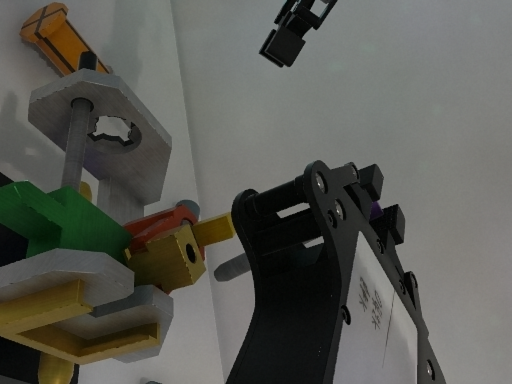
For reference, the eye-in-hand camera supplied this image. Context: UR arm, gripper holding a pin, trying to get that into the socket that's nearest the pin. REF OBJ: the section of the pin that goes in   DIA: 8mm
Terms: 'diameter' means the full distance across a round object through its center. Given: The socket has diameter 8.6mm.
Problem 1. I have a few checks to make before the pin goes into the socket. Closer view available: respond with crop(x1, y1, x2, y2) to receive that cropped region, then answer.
crop(160, 200, 310, 350)
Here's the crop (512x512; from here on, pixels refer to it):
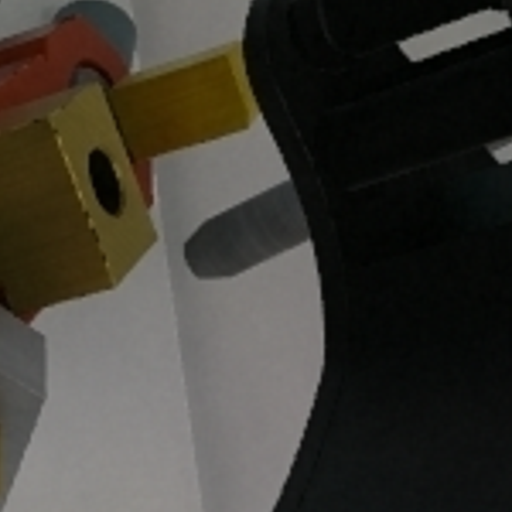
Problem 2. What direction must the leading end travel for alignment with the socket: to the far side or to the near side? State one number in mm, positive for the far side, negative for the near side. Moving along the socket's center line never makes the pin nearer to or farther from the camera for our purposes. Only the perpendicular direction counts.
4.3
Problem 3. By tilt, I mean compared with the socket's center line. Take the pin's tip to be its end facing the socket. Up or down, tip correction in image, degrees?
Up 9°
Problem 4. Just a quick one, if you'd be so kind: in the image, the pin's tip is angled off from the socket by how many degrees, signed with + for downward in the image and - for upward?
+9°
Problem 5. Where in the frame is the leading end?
(192, 261)
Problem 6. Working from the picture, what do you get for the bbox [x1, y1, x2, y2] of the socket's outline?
[90, 148, 122, 213]
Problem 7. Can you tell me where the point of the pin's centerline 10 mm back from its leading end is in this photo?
(259, 228)
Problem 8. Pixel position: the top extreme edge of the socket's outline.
(97, 148)
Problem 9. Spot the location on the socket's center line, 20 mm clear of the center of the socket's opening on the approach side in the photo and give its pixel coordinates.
(243, 138)
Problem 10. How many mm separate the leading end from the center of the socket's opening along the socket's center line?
10.3 mm
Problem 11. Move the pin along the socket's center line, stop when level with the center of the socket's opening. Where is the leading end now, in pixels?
(120, 282)
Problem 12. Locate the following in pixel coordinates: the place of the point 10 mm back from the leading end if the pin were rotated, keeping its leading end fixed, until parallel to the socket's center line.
(263, 240)
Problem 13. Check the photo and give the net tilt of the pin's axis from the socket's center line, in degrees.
9
